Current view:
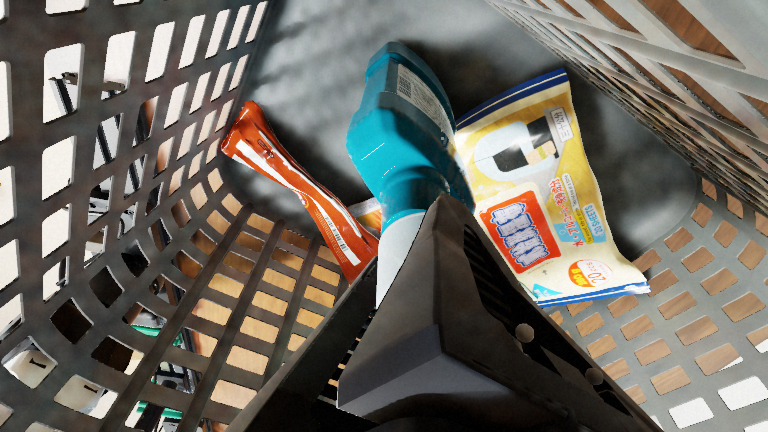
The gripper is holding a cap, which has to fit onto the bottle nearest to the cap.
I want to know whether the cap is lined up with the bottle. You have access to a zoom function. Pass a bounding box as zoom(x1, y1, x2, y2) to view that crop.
zoom(330, 190, 480, 340)
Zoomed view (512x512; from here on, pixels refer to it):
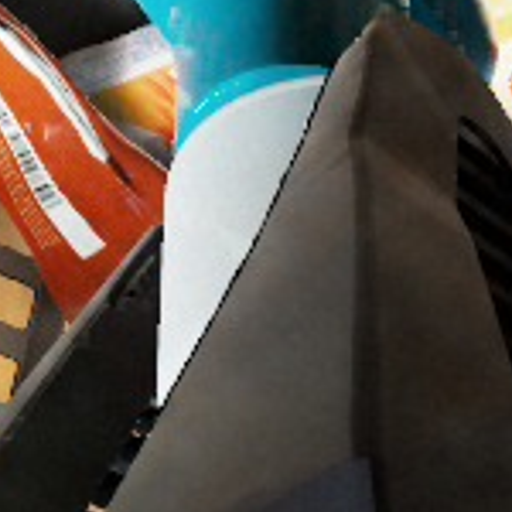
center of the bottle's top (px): (292, 166)
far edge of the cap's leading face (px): (326, 293)
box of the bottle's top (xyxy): [172, 70, 414, 252]
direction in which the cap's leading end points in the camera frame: [0.01, -0.66, 0.75]
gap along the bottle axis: 4 mm
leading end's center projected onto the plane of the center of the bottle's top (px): (322, 168)
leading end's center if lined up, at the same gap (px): (293, 189)

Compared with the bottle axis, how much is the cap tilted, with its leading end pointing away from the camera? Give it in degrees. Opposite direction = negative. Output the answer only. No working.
-4

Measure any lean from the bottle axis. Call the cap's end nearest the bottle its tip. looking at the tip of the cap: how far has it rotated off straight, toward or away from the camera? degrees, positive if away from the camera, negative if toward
-4°

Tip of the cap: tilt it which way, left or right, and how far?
2° to the right

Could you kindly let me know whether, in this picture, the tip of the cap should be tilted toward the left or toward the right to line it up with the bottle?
The tip should be tilted toward the right.

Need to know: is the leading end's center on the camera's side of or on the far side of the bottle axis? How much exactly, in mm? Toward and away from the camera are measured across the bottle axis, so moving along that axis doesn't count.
0 mm
